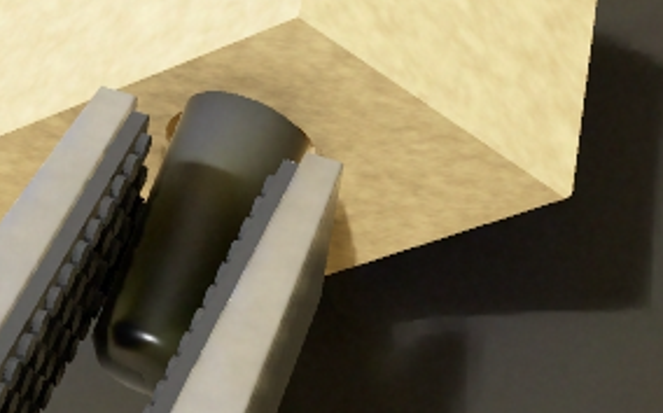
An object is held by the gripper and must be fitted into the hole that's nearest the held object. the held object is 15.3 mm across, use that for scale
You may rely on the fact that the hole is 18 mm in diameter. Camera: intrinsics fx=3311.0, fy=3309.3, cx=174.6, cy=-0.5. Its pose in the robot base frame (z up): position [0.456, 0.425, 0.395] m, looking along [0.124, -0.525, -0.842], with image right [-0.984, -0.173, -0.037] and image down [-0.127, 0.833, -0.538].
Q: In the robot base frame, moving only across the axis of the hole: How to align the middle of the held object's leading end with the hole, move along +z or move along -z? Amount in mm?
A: -z, 7.5 mm

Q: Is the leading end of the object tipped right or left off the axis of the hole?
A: Right

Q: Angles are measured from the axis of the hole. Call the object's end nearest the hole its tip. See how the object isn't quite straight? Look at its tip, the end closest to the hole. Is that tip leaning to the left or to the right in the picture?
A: Right

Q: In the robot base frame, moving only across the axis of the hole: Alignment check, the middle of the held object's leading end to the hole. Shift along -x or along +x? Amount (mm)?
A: +x, 1.2 mm

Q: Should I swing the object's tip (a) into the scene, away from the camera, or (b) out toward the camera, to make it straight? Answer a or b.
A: a

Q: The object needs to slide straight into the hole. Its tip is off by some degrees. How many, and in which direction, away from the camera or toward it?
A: 3 degrees, toward the camera.

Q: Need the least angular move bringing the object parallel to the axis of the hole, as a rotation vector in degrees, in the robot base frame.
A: [1, 0, 11]

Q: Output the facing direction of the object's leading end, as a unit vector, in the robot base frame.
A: [-0.19, -0.98, 0.02]

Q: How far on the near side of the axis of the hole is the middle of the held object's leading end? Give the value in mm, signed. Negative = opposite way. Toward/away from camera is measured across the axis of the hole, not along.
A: 7.5
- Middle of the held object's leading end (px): [246, 128]
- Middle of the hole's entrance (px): [240, 143]
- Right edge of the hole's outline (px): [315, 158]
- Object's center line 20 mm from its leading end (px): [185, 272]
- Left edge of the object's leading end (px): [184, 105]
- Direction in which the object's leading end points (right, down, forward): [0.36, -0.80, 0.47]
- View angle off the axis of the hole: 61°
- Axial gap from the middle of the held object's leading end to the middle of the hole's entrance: 2.1 mm
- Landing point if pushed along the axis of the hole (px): [249, 113]
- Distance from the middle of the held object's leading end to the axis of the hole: 7.5 mm
